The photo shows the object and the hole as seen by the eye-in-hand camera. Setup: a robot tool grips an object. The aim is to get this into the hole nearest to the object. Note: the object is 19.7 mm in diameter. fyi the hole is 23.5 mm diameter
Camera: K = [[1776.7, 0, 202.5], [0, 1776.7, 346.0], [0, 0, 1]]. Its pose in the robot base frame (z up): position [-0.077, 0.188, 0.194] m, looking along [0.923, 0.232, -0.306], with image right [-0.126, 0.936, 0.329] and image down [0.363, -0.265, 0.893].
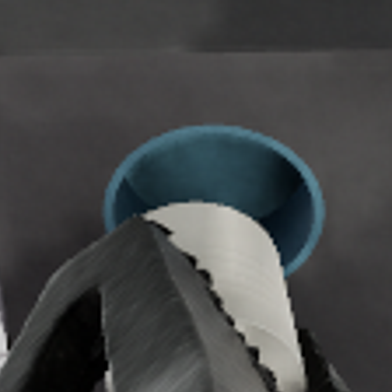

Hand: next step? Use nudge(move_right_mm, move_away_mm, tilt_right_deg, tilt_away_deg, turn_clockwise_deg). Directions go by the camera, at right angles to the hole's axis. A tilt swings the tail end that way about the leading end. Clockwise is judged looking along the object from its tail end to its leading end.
nudge(2.5, 4.7, -6, 5, 0)
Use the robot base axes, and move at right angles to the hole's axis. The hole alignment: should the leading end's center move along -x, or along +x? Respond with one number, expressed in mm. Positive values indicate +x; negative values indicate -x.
3.9
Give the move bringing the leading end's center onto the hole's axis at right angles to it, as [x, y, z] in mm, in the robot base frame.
[3.9, 2.1, 2.9]
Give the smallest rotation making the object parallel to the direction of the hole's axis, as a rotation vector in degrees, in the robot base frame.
[5, 5, 5]
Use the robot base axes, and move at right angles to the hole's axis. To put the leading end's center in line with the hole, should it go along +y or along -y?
+y
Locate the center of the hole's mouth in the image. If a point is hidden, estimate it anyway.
(213, 215)
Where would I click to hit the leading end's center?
(189, 278)
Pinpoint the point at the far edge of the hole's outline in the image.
(211, 290)
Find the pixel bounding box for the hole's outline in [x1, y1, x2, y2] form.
[113, 133, 314, 290]
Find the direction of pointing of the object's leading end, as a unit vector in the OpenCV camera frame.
[-0.09, -0.61, 0.79]
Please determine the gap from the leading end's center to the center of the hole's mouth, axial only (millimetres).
16.8
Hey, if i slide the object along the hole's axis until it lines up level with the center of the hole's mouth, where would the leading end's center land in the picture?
(193, 182)
